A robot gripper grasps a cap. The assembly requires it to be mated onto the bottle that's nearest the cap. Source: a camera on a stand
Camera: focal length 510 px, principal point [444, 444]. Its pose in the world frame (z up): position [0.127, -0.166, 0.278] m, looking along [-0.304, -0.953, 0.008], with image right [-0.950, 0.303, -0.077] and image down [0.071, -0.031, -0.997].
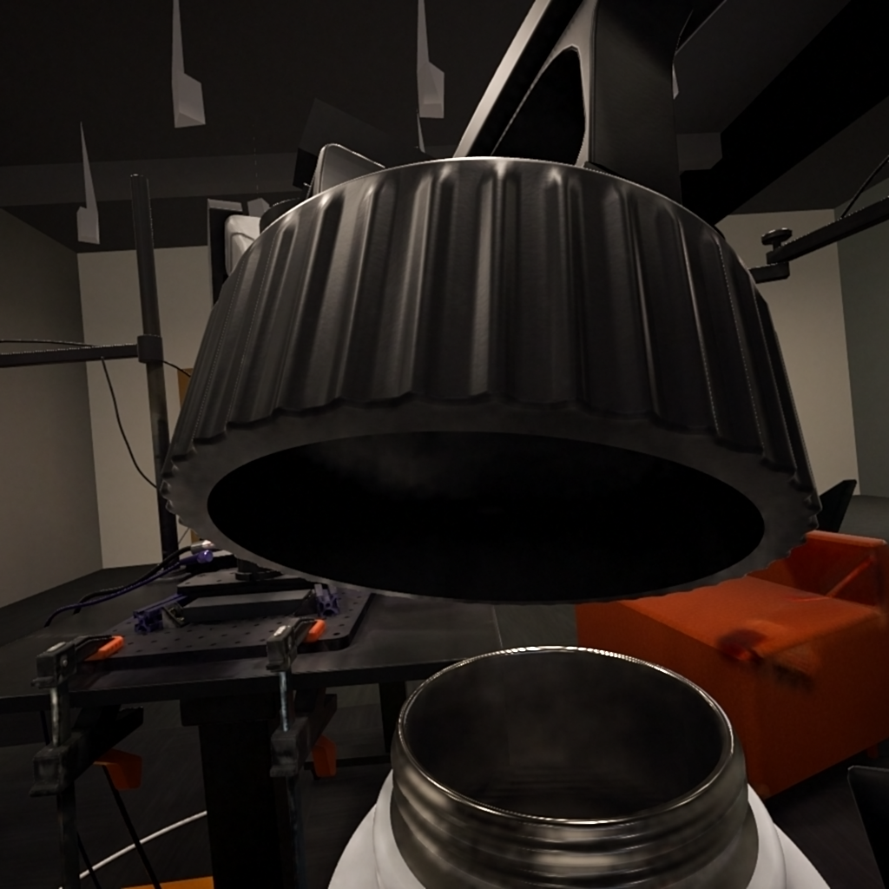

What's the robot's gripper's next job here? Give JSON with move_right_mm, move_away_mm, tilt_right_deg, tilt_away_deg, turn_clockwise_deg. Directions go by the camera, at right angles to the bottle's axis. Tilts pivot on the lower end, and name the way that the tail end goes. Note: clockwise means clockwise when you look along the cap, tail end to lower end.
{"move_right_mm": 9.5, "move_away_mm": 33.2, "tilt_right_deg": -4, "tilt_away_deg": -28, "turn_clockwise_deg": 0}

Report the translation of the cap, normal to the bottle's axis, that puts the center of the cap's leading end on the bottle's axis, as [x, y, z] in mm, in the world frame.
[-22.5, -26.2, 0.0]

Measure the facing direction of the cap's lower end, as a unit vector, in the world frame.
[0.26, 0.39, -0.88]

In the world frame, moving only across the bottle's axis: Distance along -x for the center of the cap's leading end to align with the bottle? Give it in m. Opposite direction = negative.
0.023

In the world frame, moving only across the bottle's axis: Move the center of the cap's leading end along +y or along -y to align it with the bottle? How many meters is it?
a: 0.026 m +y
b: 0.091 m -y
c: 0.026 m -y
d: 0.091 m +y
c
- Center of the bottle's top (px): [554, 707]
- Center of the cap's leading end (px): [474, 552]
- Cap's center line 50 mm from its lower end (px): [485, 252]
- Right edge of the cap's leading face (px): [789, 559]
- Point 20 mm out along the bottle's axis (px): [545, 596]
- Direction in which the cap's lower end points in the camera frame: [-0.06, 0.89, -0.46]
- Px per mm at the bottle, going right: 5.6
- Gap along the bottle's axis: 0.035 m
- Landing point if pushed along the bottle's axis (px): [498, 851]
